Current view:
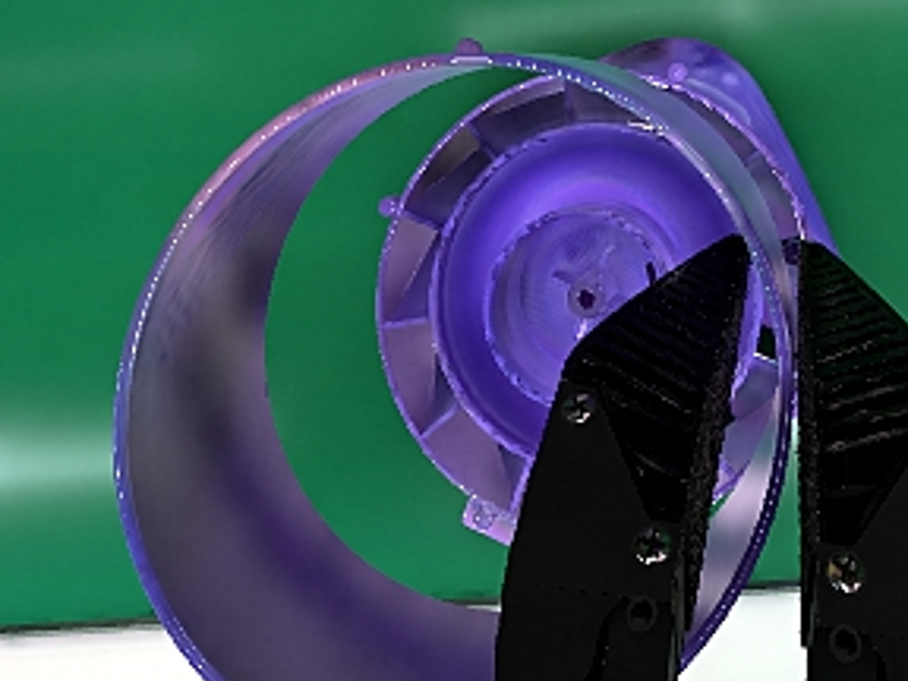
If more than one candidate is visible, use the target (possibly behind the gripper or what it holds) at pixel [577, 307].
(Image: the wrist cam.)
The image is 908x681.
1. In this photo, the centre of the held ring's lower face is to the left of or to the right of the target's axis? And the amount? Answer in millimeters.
8 mm left
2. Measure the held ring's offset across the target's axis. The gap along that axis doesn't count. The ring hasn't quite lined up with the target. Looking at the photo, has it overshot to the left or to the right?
It has overshot to the left.
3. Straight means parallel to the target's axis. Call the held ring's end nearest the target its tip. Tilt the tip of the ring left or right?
Right
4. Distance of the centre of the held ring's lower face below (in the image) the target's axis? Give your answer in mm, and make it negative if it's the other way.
-1
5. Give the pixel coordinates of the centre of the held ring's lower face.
x=525, y=321
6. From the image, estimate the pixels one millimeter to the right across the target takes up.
3.8
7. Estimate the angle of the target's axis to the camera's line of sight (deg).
18
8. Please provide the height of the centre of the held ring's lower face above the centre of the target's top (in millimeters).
17
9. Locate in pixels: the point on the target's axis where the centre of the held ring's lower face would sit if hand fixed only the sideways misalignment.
x=559, y=324
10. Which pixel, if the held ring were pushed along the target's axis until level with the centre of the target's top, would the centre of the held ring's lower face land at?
x=546, y=304
